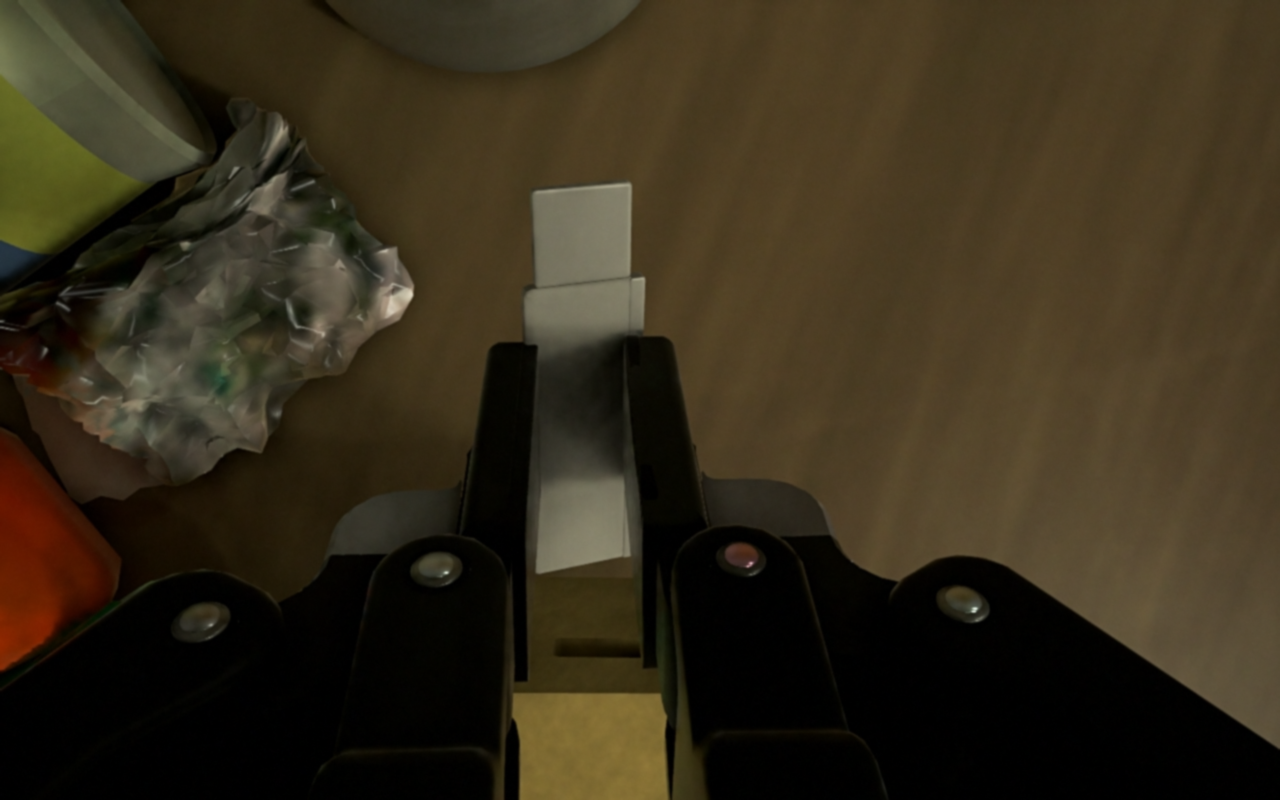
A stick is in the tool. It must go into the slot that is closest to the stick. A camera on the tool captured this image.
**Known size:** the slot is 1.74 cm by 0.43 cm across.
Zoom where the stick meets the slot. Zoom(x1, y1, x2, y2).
zoom(260, 230, 780, 750)
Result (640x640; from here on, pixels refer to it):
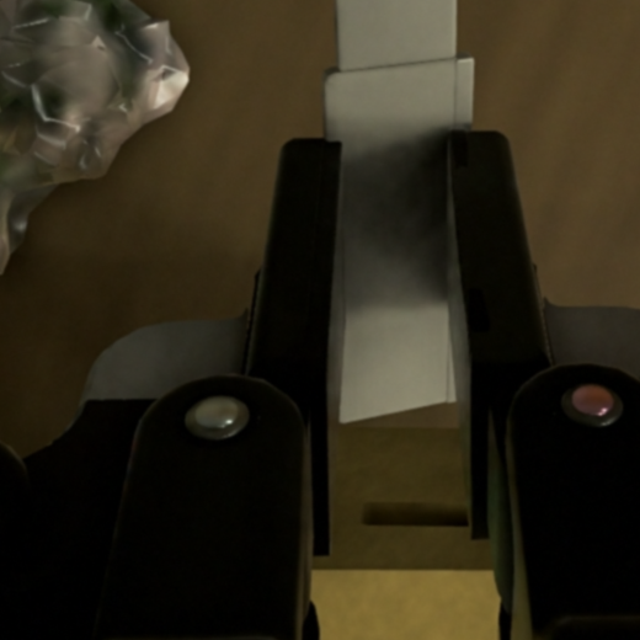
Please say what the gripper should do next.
Turn the stick 17° clockwise, as seen from its tail end. Move the stick 4.3 mm to the right. Then push it straight in.
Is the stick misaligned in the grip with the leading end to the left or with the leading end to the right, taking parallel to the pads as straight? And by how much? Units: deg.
0°
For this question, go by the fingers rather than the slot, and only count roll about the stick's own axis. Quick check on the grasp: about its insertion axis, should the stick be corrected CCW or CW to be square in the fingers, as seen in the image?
CW
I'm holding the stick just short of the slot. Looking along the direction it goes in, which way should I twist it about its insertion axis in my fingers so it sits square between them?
Clockwise
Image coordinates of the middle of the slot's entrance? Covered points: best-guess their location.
(430, 514)
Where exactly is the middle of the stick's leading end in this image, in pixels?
(397, 407)
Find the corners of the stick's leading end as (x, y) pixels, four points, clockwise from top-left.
(331, 414), (456, 389), (462, 401), (336, 426)
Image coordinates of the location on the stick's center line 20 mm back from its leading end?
(397, 264)
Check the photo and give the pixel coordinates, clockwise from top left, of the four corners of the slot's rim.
(361, 502), (499, 502), (501, 527), (359, 526)
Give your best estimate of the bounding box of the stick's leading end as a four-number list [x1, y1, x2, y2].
[331, 389, 462, 426]
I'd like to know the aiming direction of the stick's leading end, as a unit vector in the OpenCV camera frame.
[-0.03, 0.86, 0.51]
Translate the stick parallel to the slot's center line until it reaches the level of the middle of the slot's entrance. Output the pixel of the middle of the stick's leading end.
(395, 516)
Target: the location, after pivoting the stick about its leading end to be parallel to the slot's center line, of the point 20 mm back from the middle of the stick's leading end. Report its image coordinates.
(400, 263)
